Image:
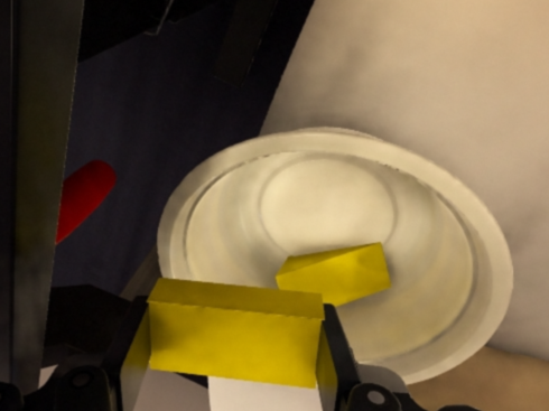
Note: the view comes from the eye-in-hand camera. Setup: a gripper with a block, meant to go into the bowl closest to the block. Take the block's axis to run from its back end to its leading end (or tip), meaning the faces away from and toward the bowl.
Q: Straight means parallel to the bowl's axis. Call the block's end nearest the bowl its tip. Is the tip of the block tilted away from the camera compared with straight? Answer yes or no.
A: yes
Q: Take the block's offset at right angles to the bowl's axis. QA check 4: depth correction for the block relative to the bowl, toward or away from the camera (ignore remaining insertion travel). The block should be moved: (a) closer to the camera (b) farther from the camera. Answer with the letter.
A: b
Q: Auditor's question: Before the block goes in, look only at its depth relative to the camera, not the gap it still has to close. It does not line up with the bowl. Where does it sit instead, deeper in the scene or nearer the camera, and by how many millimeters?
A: Nearer the camera, 12.2 mm
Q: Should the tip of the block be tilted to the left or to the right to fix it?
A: The tip should be tilted to the right.
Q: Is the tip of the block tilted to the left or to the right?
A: The tip is tilted to the left.
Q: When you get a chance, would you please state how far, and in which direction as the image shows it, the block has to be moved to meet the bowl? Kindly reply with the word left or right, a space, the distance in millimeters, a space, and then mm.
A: right 27.9 mm
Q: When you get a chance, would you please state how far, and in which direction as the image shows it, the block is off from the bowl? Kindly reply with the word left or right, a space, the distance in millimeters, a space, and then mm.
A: left 27.9 mm
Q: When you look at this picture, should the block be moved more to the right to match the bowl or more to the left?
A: right
